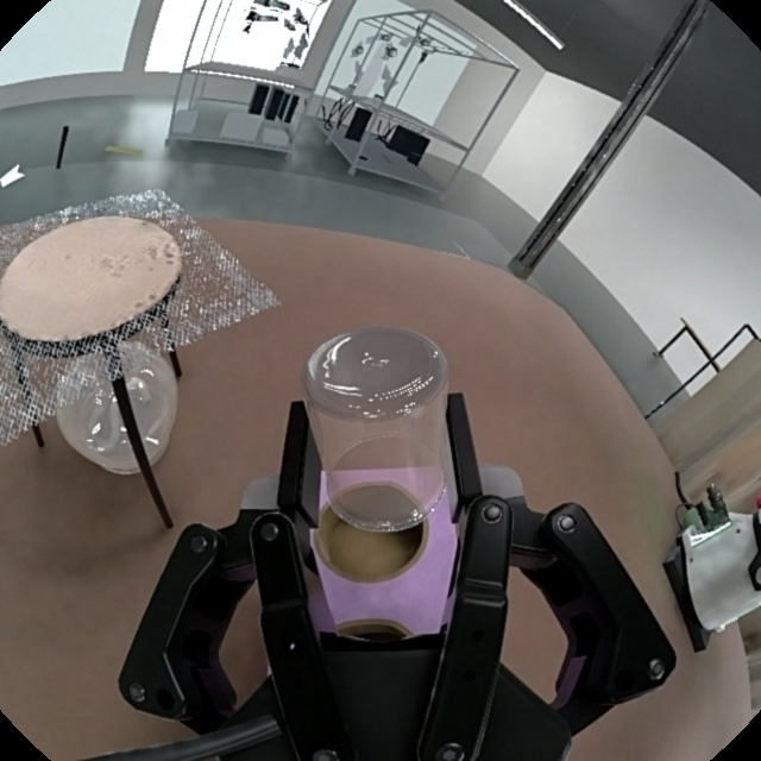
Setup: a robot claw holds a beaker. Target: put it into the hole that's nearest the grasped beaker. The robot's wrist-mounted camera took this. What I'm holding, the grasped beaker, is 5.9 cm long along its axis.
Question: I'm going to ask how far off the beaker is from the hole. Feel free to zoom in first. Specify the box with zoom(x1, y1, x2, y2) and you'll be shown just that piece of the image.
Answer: zoom(220, 350, 530, 660)
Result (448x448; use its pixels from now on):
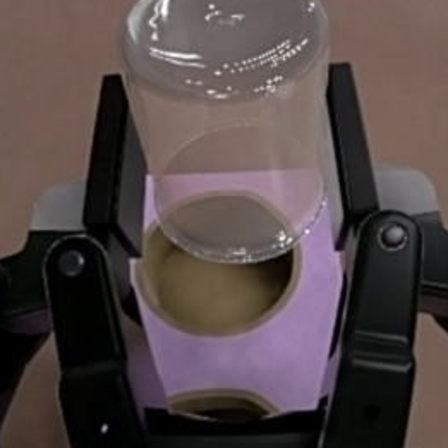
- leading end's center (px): [240, 185]
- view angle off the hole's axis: 27°
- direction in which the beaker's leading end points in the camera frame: [0.08, 0.79, 0.60]
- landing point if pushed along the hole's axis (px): [248, 241]
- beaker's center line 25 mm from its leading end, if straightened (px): [231, 127]
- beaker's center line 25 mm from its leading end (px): [233, 124]

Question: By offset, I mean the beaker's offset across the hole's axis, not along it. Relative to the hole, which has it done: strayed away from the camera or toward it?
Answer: away

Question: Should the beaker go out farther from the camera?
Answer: No

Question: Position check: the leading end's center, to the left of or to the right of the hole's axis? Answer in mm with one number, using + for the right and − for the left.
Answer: 10.8

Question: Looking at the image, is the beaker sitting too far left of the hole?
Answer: No

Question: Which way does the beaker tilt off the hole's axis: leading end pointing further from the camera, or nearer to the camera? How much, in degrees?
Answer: 2° nearer
